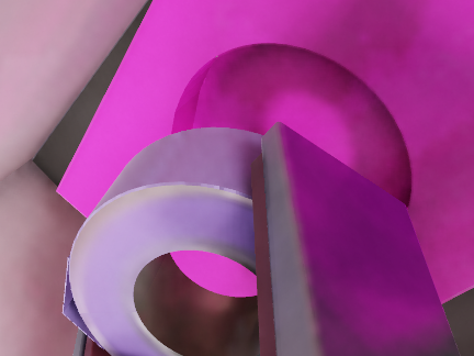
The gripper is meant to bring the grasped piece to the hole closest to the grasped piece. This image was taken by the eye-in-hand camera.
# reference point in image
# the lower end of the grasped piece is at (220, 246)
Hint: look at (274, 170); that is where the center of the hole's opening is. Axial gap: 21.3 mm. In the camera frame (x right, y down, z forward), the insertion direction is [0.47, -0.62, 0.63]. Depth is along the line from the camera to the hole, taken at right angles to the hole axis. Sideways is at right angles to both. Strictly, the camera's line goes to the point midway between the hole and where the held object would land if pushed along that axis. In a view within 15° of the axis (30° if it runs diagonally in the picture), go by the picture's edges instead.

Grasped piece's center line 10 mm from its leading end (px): (206, 282)
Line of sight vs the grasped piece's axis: 39°
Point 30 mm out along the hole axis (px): (198, 265)
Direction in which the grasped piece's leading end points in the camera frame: [0.24, -0.62, 0.75]
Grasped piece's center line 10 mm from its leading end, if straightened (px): (192, 282)
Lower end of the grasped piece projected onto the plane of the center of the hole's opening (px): (271, 182)

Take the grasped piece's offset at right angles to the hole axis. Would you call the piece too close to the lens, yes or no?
No

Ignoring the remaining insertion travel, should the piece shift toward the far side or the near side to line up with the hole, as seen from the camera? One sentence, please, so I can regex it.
It should shift toward the near side.

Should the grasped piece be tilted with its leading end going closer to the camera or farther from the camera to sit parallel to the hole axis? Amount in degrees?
11° closer

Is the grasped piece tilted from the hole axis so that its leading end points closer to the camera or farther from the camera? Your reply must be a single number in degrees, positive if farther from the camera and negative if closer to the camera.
11

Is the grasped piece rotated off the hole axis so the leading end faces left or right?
Left

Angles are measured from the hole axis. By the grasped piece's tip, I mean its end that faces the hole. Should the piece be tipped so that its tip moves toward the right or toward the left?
Its tip should move toward the right.
